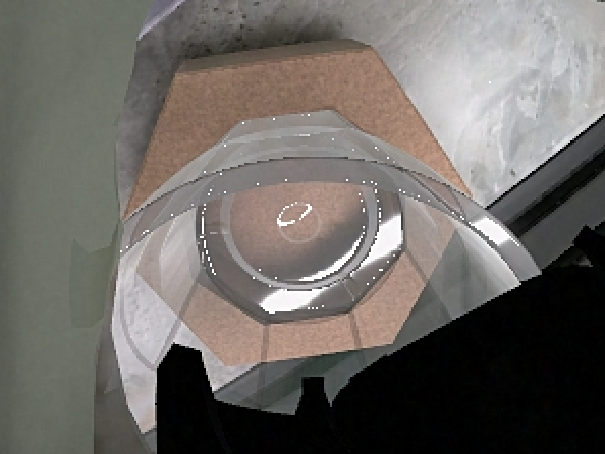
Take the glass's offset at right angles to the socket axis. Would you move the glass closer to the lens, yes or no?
No
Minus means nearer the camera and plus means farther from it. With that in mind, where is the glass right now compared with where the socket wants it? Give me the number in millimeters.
-3.5 mm
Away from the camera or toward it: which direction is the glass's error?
Toward the camera.
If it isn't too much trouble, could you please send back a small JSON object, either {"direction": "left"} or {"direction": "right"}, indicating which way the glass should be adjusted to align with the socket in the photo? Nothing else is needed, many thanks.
{"direction": "left"}
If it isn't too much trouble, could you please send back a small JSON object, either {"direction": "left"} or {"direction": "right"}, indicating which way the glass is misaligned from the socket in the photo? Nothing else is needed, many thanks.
{"direction": "right"}
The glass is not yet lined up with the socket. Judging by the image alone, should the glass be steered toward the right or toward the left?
Toward the left
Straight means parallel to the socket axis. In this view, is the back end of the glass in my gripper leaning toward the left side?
Yes
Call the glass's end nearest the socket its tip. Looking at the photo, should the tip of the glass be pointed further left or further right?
It should be pointed further left.
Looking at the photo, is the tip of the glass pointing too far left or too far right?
It's pointing too far right.
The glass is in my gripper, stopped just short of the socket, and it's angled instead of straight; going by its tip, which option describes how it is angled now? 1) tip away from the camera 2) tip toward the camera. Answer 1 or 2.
1
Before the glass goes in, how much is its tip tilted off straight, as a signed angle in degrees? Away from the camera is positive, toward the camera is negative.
+2°
